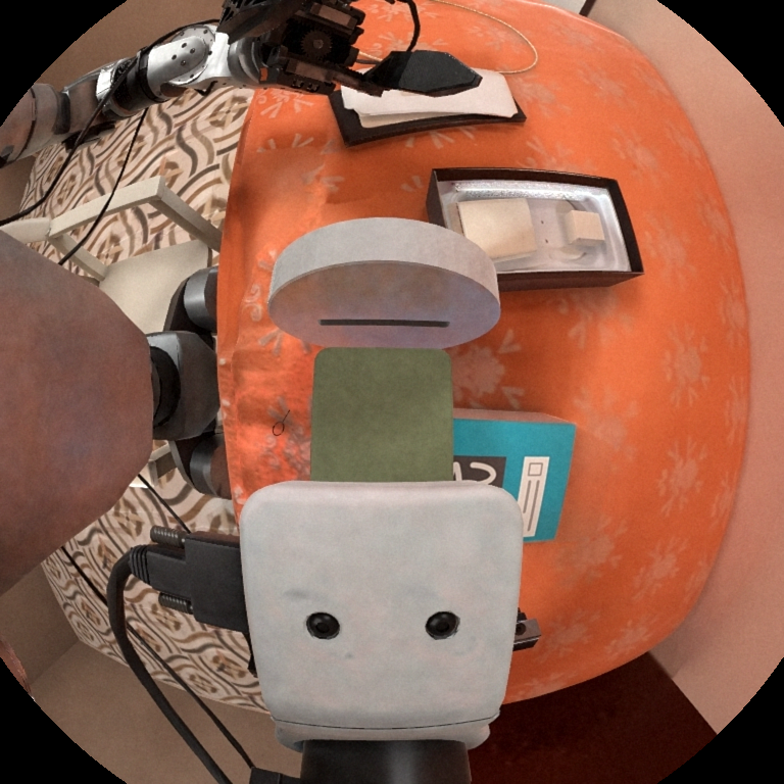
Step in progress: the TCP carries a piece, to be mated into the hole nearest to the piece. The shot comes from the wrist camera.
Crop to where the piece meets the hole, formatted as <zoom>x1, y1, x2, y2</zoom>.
<zoom>260, 290, 520, 550</zoom>
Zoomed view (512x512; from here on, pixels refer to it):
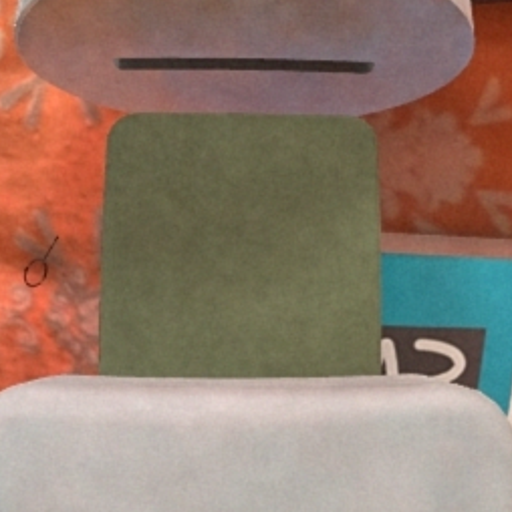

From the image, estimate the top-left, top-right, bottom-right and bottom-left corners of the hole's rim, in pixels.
(110, 57), (376, 62), (370, 73), (116, 69)

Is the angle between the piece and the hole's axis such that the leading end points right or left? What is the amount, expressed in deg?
0 deg

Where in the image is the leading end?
(242, 115)

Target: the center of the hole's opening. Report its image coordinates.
(243, 64)

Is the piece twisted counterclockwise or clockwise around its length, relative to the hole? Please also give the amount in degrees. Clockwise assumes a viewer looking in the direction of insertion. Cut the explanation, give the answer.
0 deg

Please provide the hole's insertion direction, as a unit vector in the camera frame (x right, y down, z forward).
[0.01, -0.99, 0.16]

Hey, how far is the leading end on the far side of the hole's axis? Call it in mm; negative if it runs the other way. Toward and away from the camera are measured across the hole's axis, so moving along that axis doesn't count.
-2.8

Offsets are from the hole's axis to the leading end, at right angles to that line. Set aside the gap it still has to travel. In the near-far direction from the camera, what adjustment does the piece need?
Move it farther from the camera.

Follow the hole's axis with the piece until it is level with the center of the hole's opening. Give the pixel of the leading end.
(243, 60)

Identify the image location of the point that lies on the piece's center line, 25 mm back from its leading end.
(241, 206)

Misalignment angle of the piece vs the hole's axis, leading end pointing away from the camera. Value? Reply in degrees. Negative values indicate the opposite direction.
+1

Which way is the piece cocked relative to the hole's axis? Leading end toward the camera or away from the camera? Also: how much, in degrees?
Away, 1 deg

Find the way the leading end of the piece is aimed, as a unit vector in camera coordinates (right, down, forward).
[0.01, -0.98, 0.17]
